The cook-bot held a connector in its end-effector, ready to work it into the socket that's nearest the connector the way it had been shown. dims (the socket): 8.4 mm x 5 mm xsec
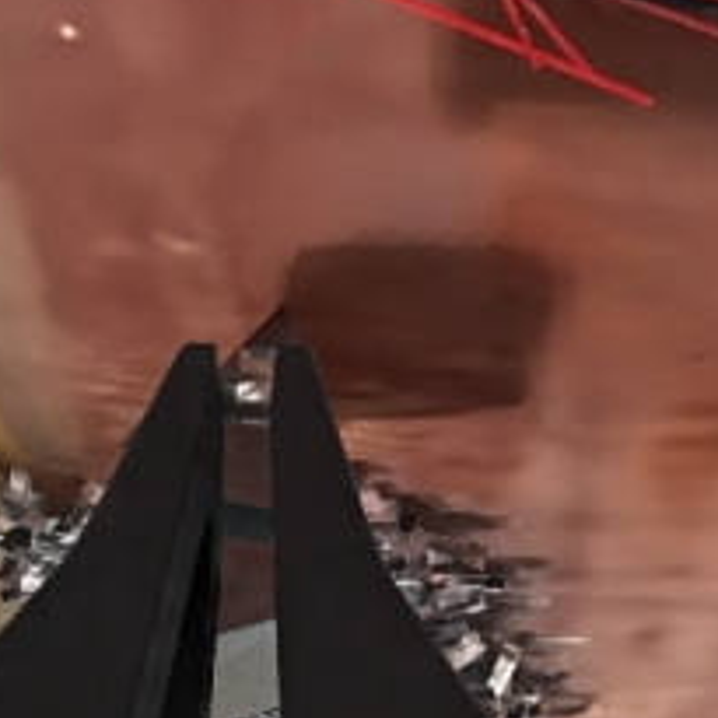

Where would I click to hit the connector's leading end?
(248, 417)
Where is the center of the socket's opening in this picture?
(237, 520)
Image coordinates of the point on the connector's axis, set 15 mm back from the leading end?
(255, 375)
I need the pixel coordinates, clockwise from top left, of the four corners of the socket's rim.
(207, 497), (275, 509), (269, 544), (199, 531)
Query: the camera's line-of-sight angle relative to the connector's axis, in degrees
16
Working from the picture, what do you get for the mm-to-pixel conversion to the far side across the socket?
7.1
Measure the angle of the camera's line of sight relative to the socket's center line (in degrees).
30
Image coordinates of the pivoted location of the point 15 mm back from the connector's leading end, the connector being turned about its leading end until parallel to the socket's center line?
(258, 334)
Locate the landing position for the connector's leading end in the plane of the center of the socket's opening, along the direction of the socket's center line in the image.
(236, 521)
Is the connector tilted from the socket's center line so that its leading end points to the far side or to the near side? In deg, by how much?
18° to the far side
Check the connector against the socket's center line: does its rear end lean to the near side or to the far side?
Near side
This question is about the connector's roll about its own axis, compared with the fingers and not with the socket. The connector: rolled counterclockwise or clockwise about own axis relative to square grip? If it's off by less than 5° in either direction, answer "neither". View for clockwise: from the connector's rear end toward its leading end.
neither
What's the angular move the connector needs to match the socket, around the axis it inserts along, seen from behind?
10 degrees clockwise
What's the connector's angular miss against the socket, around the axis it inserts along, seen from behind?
10 degrees counterclockwise
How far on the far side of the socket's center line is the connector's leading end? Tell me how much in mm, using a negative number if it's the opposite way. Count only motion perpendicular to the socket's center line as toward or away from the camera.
-0.2
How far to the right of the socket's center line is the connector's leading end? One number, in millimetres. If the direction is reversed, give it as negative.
-0.2
